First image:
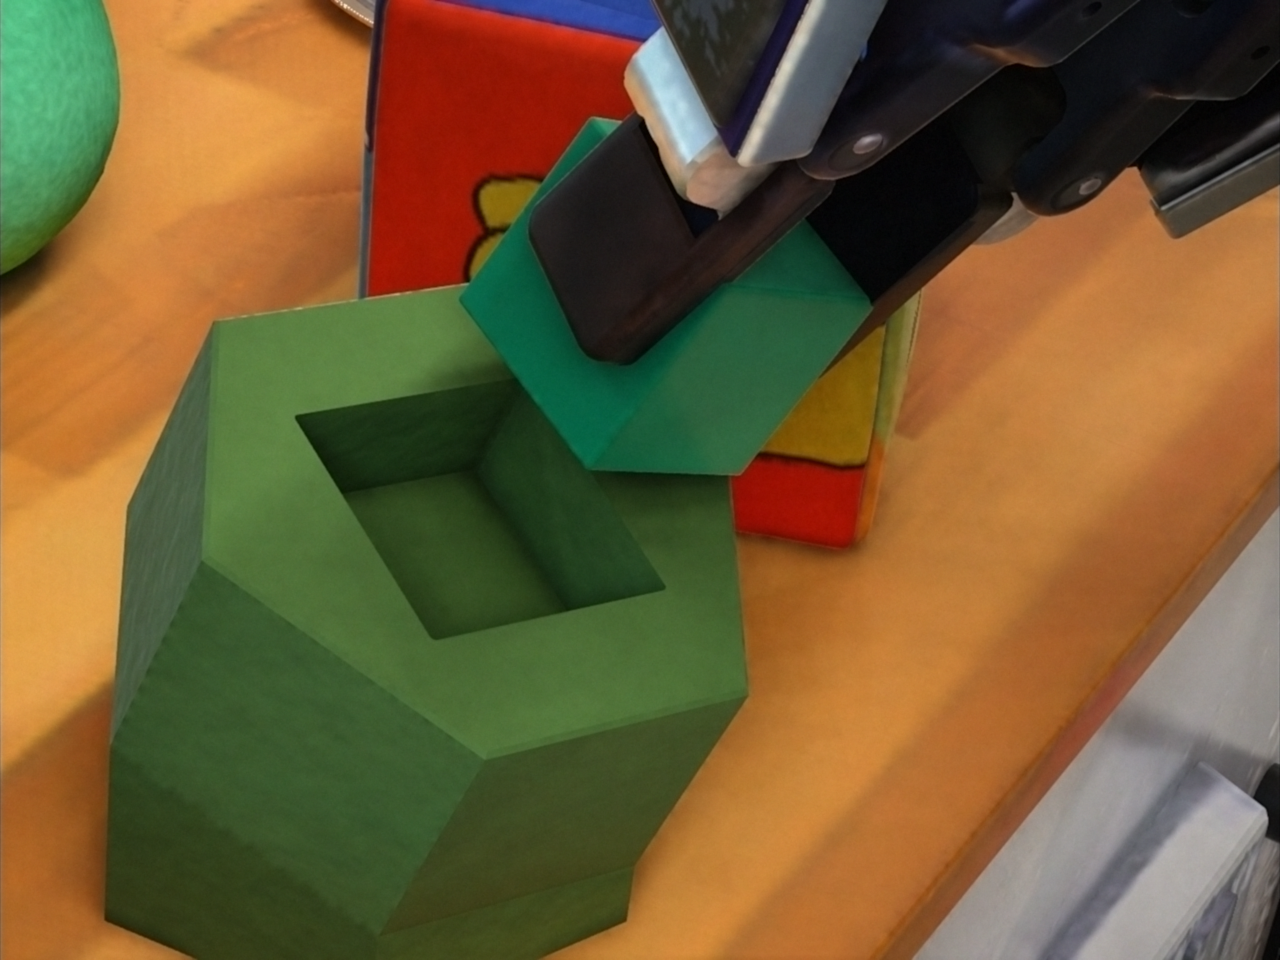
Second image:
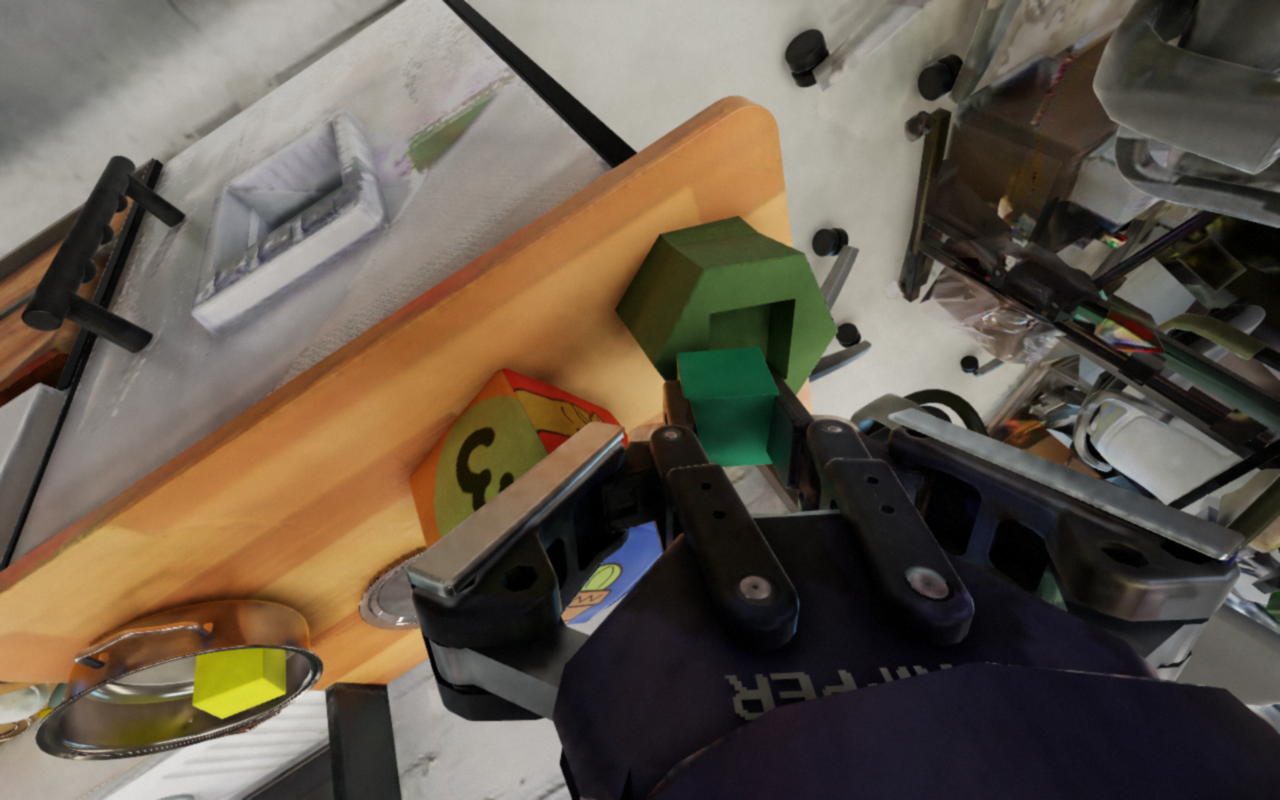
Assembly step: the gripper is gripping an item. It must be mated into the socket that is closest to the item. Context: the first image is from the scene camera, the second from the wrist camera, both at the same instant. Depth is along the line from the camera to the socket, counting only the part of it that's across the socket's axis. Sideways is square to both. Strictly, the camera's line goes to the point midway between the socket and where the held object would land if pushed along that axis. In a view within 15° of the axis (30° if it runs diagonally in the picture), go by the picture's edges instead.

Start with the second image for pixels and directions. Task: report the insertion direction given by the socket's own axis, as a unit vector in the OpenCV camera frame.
[-0.28, -0.49, 0.82]

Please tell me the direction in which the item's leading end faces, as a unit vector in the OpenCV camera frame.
[-0.02, -0.58, 0.82]

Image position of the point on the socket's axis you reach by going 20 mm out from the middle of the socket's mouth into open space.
[777, 371]

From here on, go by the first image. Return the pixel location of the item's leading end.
[599, 389]

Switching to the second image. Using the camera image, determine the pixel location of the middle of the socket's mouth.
[750, 348]

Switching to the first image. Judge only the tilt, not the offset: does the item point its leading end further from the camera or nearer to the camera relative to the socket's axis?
Nearer

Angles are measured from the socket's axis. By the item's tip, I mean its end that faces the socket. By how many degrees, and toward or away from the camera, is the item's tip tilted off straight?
14 degrees, toward the camera.

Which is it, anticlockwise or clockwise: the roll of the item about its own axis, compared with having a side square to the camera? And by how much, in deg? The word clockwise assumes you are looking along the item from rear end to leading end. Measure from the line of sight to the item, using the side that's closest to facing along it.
Clockwise, 32°

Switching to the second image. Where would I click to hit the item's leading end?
[717, 383]

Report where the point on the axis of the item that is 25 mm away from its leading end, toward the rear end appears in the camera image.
[728, 425]

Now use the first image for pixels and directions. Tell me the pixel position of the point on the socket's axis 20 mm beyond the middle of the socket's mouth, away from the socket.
[545, 389]

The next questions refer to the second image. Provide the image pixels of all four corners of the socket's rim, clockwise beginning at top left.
[709, 313], [795, 298], [786, 379], [708, 395]

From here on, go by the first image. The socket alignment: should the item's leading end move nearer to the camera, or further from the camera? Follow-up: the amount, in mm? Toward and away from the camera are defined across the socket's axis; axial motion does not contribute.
Nearer, 18.2 mm

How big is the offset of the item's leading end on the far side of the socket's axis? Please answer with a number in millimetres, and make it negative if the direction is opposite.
18.2

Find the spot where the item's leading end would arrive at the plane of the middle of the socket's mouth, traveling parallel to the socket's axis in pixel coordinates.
[570, 438]

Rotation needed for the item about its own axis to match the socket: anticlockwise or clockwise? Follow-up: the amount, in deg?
Clockwise, 1°

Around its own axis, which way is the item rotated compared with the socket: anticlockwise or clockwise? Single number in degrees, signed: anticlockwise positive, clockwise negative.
1

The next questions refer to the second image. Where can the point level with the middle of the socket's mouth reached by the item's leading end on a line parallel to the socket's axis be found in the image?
[707, 372]

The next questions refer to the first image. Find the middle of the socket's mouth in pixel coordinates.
[481, 503]

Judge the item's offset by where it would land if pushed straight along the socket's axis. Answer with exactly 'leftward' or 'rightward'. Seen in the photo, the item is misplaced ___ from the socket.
rightward

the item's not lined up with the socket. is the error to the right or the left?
to the right

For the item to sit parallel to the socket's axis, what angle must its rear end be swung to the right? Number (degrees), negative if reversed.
-7

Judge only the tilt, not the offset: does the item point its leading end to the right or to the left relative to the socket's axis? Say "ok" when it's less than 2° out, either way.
Left
